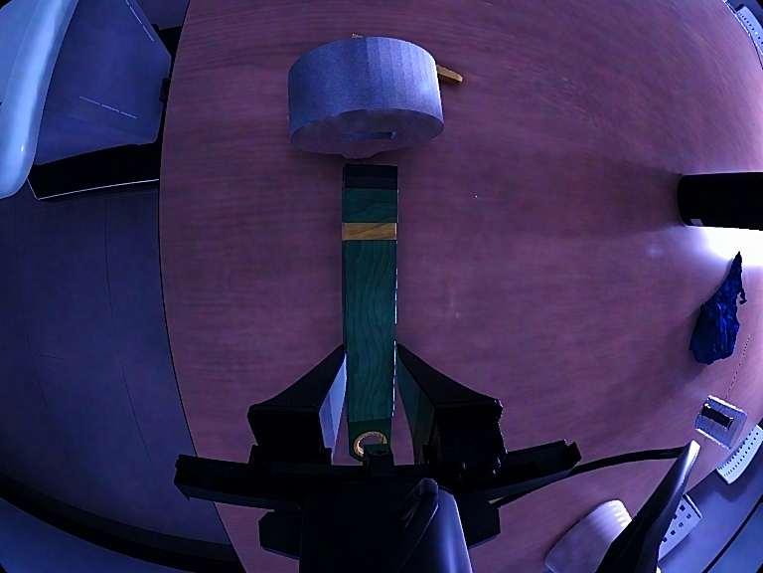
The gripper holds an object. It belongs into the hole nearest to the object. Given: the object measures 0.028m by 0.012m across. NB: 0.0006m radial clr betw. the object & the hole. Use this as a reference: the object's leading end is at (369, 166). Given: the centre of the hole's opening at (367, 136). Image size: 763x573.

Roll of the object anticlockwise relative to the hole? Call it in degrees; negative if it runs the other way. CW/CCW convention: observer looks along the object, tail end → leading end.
-5

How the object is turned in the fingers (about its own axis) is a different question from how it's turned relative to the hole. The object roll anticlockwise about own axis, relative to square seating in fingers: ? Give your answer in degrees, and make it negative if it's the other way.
-10

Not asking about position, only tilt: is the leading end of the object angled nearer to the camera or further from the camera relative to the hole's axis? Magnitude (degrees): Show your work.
If it were straight, the object would be seen about 79° from end-on
It's seen about 80° from end-on
Its tail end leans 80 - 79 = 1° further from the camera, so its leading end points nearer to the camera
=> 1° nearer

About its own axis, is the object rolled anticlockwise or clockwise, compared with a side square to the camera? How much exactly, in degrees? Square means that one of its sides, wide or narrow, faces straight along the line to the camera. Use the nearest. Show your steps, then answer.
Across its leading end, its midline runs from (343, 165) to (394, 167)
Square to the camera, that would run from (343, 166) to (396, 166)
So it's rolled about 12° clockwise
=> 12° clockwise

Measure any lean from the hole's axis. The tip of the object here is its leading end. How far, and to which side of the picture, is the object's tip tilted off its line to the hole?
6° to the right

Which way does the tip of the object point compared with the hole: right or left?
Right

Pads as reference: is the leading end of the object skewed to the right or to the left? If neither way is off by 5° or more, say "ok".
ok

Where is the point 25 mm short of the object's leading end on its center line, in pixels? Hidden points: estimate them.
(369, 212)

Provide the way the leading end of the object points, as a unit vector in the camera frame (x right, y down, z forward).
[0.01, -0.98, -0.19]

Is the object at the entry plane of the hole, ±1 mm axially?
no

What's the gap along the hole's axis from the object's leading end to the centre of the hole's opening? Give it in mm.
16.6 mm

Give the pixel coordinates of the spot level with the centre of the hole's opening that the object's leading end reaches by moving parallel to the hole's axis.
(367, 136)
